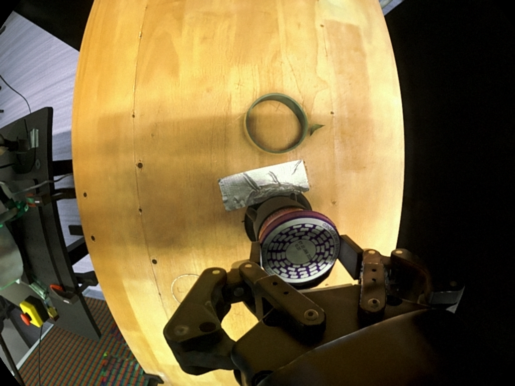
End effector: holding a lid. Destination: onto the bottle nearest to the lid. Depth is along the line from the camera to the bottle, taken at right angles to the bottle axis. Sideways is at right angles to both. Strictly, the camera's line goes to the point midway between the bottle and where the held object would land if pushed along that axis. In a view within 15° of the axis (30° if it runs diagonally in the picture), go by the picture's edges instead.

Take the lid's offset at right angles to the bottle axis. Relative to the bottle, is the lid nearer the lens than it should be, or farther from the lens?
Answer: Nearer

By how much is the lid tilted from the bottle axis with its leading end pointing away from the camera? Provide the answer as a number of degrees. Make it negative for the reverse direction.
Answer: -7

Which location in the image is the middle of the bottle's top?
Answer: (305, 265)

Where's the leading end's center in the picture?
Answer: (299, 247)

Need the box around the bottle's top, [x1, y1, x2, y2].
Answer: [272, 234, 335, 291]

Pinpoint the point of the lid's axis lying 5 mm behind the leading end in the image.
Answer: (300, 250)

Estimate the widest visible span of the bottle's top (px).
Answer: 65

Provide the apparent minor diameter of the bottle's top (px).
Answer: 53

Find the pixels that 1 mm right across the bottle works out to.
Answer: 1.1

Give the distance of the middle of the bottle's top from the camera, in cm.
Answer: 19.7 cm

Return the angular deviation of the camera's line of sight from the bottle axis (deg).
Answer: 34

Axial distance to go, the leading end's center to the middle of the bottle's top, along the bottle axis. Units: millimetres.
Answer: 11.6 mm

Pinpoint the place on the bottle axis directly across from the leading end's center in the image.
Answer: (309, 271)

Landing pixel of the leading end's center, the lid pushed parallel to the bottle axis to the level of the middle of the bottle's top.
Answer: (295, 241)
